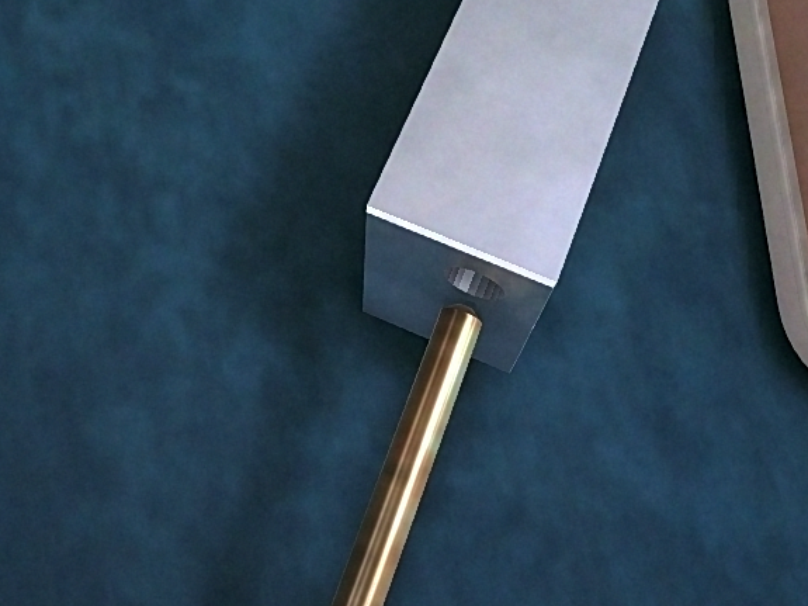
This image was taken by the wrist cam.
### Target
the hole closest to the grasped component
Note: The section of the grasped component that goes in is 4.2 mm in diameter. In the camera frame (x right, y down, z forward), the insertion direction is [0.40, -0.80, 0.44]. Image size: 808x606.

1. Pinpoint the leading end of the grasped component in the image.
(464, 307)

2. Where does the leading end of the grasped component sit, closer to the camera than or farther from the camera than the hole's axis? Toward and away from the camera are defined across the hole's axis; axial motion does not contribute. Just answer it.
Farther

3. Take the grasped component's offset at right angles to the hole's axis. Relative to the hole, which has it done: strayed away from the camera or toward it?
away

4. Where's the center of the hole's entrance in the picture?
(473, 283)

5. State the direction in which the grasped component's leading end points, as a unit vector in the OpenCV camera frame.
[0.37, -0.84, 0.39]

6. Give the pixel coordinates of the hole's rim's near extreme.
(478, 273)

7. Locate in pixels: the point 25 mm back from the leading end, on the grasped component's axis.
(371, 565)

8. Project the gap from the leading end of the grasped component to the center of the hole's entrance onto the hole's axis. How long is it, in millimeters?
1.3 mm

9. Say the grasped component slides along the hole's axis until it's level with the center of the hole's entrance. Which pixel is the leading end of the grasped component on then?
(469, 295)

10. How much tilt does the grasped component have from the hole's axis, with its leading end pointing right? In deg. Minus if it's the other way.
-1.8

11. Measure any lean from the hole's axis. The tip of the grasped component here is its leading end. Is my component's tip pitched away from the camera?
No.

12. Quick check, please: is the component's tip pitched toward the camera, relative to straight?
Yes

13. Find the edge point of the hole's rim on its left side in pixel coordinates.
(443, 271)
